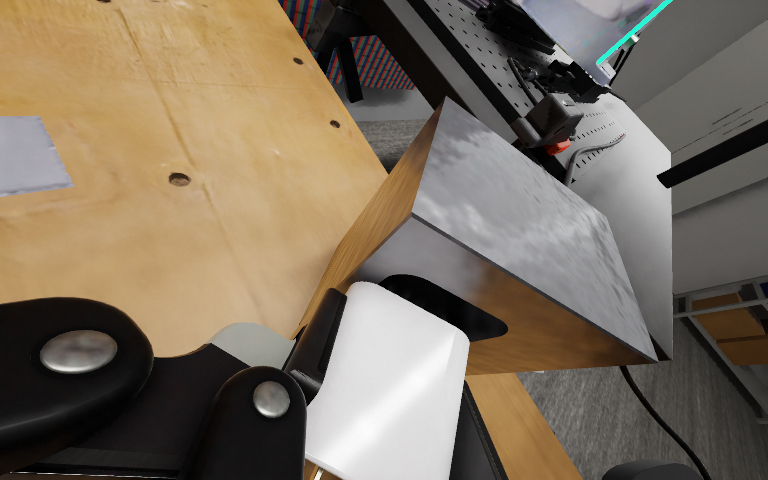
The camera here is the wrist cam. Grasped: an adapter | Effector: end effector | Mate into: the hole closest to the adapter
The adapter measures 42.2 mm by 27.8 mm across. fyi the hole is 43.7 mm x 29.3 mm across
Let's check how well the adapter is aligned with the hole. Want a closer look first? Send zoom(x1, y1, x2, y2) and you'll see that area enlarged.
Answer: zoom(180, 140, 520, 480)
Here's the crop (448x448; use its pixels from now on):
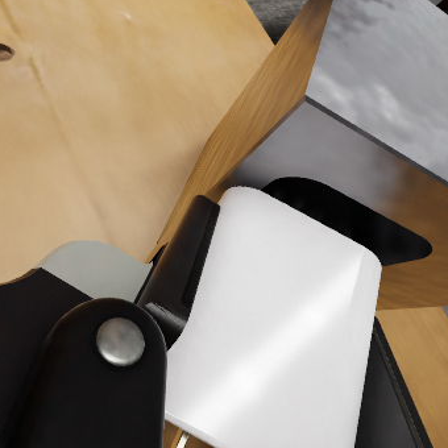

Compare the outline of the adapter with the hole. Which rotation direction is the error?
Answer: Counterclockwise

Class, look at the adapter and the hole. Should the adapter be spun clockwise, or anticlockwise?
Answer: clockwise

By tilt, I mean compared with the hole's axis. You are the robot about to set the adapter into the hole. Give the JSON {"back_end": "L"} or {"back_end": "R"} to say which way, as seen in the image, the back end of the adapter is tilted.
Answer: {"back_end": "L"}

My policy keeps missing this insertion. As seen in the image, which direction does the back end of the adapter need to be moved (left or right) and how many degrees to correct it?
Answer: Right, 6 degrees

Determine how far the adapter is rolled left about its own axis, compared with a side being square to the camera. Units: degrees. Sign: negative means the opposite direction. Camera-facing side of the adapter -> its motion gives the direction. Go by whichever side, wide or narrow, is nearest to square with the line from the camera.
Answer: -12

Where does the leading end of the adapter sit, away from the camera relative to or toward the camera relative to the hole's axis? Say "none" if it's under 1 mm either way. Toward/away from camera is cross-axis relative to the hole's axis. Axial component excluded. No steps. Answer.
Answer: away

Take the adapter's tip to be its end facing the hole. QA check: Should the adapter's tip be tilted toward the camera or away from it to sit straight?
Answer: The tip should be tilted 7° toward the camera.

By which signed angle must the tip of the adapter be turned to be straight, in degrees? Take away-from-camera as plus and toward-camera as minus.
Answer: -7°

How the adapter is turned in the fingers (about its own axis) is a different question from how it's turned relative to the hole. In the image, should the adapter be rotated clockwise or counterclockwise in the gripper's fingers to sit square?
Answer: clockwise

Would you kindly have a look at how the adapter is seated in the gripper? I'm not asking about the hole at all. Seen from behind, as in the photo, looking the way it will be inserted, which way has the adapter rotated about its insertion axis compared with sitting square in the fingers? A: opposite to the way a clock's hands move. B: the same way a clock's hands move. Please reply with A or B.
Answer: A

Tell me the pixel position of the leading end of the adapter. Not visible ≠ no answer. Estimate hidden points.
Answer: x=292, y=240

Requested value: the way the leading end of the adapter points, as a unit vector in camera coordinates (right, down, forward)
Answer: [0.36, -0.65, 0.66]

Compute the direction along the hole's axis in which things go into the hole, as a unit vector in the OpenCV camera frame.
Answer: [0.27, -0.75, 0.60]

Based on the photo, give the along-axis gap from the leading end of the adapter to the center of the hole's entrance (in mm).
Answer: 4.2

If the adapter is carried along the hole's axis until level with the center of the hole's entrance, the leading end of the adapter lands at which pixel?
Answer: x=296, y=225

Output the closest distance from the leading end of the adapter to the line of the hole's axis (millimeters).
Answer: 10.7

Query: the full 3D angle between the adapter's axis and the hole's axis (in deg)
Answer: 9
